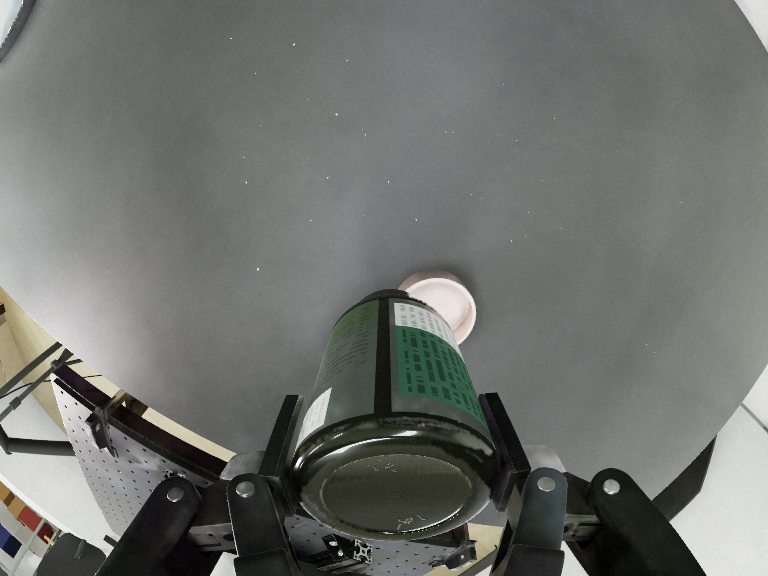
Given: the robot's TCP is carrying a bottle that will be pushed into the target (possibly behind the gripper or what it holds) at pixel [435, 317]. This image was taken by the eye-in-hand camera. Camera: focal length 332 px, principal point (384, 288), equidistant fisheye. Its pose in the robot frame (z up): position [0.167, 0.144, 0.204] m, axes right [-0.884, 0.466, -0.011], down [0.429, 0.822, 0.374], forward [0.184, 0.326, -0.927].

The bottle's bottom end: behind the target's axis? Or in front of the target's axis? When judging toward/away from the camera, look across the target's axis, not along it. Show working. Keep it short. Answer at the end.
Leading end at (390, 327), target at (435, 317)
Gap along the axis ≈ 18.9 mm
Pushed straight in, it lands at (390, 313)
Its miss has a component of 11.3 px toward the viewer
Scale that way ≈ 1.42 px/mm
Offset = 11.3 / 1.42 = 8.0 mm
Answer: In front
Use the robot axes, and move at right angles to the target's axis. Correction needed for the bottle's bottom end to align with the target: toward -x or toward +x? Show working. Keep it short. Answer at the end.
Move to the right ≈ 27.1 mm, along [-0.95, 0.31, 0.00]
Move away from the viewer ≈ 7.9 mm, along [0.31, 0.95, 0.00]
x: 27.1 × -0.95 + 7.9 × 0.31 = -23.3 mm
Answer: -x
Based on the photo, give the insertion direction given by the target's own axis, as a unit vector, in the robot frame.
[0.00, 0.00, -1.00]
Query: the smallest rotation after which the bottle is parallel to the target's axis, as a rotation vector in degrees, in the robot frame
[-1, 1, 0]
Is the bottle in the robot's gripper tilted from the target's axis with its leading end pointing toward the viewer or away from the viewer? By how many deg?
2° away
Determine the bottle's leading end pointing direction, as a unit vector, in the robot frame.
[0.02, 0.02, -1.00]
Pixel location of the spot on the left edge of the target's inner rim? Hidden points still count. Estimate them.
(396, 323)
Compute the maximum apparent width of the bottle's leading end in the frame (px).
83
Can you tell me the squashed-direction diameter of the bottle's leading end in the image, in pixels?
74
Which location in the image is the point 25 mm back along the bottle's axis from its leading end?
(391, 350)
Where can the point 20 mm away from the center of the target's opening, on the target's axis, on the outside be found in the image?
(439, 333)
